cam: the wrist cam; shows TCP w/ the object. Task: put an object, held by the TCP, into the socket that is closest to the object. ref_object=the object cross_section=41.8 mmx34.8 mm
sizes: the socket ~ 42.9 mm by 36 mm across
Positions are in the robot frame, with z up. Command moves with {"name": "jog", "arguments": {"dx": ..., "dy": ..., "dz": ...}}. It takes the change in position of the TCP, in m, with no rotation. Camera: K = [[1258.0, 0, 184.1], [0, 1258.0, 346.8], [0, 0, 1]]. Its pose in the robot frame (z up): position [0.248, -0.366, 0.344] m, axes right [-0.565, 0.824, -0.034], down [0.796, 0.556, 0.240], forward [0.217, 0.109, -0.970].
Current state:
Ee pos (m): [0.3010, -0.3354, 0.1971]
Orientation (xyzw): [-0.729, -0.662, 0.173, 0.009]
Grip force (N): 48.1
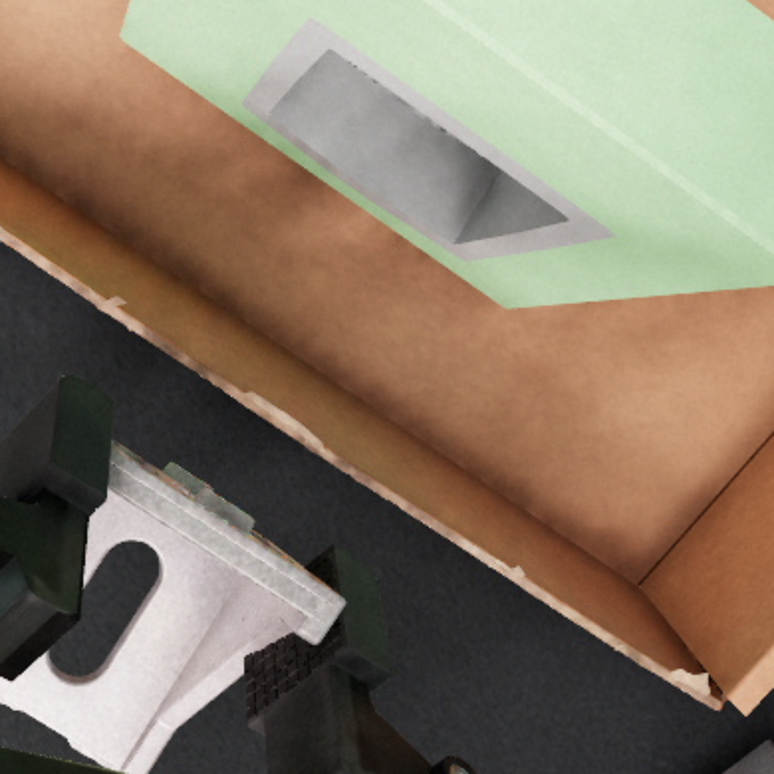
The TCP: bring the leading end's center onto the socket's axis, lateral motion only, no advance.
{"name": "jog", "arguments": {"dx": 0.0000, "dy": -0.0027, "dz": -0.0001}}

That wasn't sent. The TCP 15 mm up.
{"name": "jog", "arguments": {"dx": 0.0000, "dy": 0.0000, "dz": 0.0150}}
